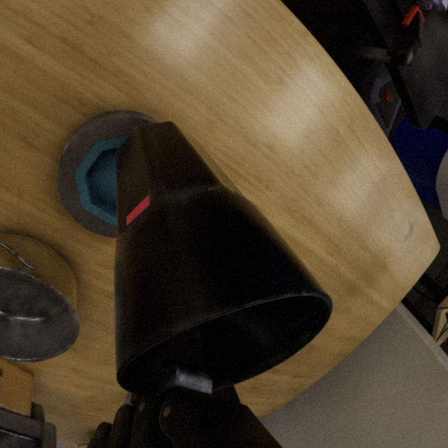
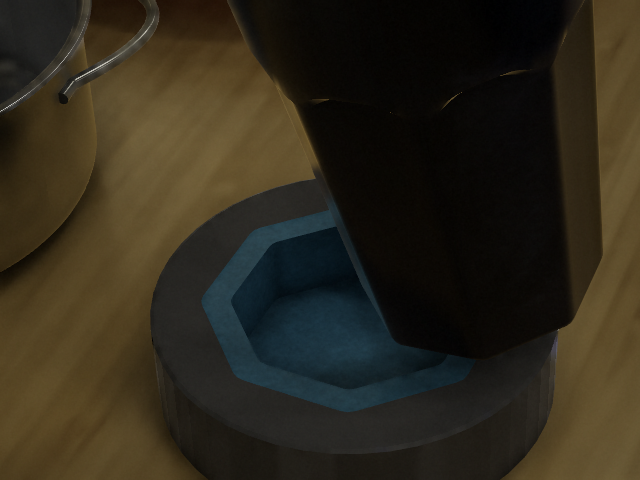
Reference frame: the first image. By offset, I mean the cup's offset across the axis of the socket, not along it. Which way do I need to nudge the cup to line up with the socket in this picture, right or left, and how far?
Left, 26.0 mm

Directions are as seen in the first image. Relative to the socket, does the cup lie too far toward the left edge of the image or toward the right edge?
It lies too far toward the right edge.

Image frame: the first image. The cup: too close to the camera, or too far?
Too close

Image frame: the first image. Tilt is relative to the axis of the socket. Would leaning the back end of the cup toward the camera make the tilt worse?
No

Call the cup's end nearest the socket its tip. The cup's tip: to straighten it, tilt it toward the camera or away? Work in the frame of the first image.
Away, by 11°.

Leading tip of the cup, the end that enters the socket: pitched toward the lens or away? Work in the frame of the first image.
Toward the lens
